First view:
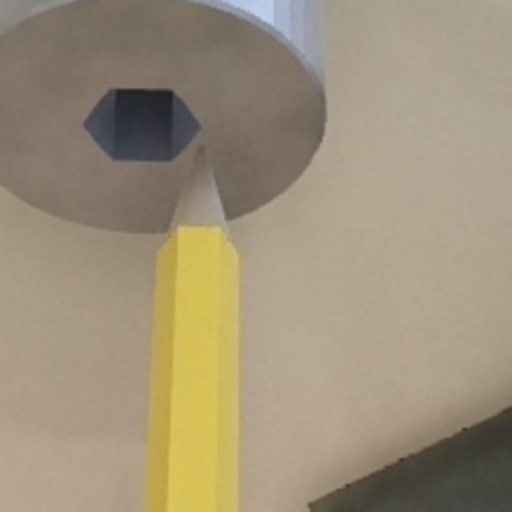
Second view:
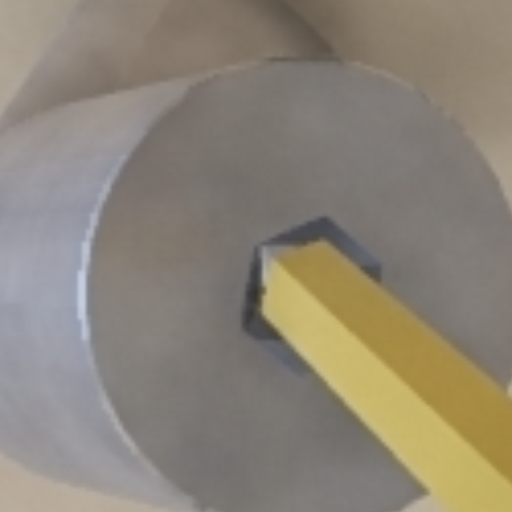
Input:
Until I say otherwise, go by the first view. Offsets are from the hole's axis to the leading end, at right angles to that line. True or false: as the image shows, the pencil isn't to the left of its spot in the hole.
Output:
True

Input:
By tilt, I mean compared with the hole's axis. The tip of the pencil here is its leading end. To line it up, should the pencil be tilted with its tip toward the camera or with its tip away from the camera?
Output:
Tilt it 14° with its tip toward the camera.

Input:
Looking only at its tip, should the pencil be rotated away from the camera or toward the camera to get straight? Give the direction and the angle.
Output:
Toward the camera, 14°
